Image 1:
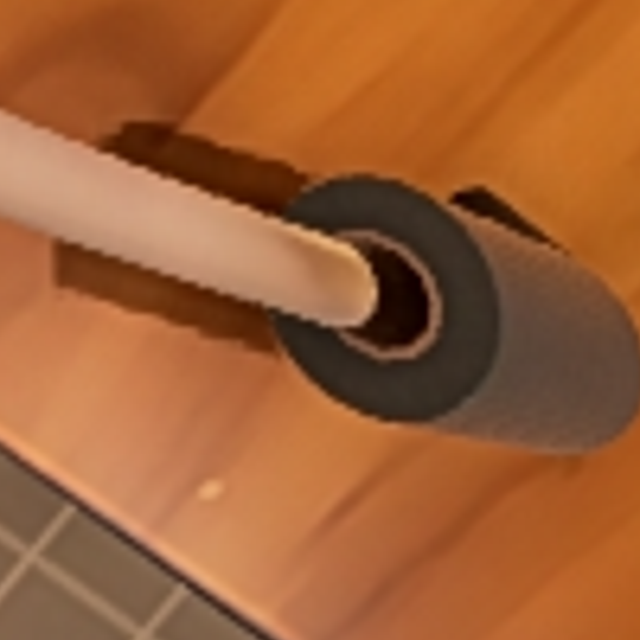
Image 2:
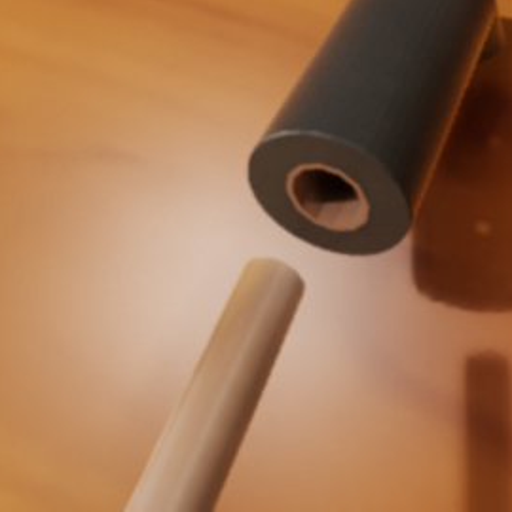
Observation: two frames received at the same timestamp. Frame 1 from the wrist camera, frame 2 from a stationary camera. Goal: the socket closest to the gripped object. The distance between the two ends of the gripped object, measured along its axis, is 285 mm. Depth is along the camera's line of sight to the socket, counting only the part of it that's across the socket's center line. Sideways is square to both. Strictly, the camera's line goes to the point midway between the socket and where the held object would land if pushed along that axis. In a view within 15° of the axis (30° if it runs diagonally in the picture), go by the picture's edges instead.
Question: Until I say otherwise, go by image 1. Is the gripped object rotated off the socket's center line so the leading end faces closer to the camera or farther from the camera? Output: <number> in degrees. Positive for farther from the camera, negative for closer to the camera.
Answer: -4
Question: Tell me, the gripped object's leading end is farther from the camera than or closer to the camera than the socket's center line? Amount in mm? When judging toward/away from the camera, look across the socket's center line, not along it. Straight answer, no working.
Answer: closer, 2.1 mm
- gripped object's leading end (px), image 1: [336, 283]
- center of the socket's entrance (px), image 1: [374, 293]
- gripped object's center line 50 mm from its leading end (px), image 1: [75, 197]
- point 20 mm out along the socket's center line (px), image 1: [301, 270]
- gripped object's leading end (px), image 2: [276, 275]
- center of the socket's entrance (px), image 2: [327, 198]
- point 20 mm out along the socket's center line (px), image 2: [270, 310]
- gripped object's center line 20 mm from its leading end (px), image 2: [209, 419]
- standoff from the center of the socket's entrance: 16.0 mm
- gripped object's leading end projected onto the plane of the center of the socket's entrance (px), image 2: [321, 188]
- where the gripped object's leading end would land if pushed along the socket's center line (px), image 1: [393, 301]
